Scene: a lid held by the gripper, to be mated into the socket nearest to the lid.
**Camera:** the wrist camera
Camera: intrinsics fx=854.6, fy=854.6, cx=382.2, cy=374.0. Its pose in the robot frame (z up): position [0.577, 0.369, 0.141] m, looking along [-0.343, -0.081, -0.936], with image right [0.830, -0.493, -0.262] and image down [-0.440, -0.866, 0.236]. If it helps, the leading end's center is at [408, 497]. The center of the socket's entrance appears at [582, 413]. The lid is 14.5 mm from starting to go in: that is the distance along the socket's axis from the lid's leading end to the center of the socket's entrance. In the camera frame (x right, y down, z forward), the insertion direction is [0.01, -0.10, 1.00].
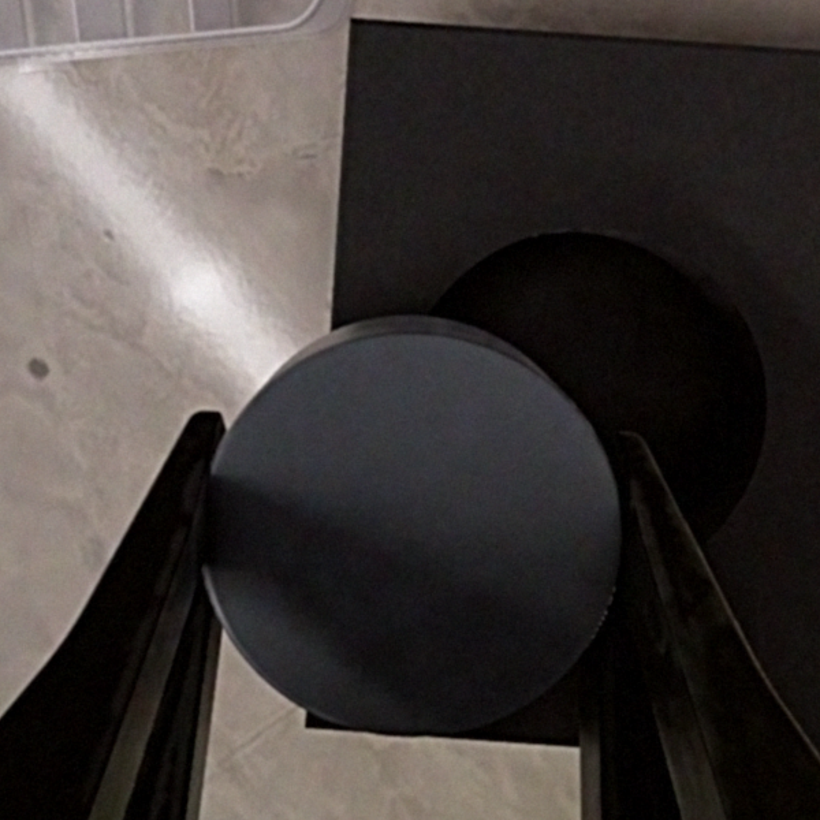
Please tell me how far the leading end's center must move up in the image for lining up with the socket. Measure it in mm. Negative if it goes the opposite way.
+9

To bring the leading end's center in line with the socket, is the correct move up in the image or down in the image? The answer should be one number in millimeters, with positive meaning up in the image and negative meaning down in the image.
+9

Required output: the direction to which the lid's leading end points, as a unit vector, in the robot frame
[-0.25, 0.05, -0.97]

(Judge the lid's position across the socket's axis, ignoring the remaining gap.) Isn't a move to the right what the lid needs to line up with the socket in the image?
Yes

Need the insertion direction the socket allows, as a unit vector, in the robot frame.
[-0.29, 0.00, -0.96]

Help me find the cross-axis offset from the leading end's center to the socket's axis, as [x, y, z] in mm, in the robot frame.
[26.4, -4.9, -8.0]

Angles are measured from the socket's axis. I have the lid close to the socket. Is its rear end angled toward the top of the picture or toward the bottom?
Bottom

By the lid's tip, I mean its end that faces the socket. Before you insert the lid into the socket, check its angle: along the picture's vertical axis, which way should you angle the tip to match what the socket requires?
Down

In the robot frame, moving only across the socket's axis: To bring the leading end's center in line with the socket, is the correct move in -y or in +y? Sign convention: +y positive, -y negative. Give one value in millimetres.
-5

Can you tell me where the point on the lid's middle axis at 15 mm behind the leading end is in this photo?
[409, 535]

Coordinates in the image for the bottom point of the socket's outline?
[578, 590]

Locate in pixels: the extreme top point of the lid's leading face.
[408, 315]

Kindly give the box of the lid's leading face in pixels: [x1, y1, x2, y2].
[228, 316, 591, 666]

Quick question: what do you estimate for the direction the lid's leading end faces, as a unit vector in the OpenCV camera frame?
[0.02, -0.16, 0.99]

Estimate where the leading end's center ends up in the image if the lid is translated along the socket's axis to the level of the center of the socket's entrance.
[406, 474]
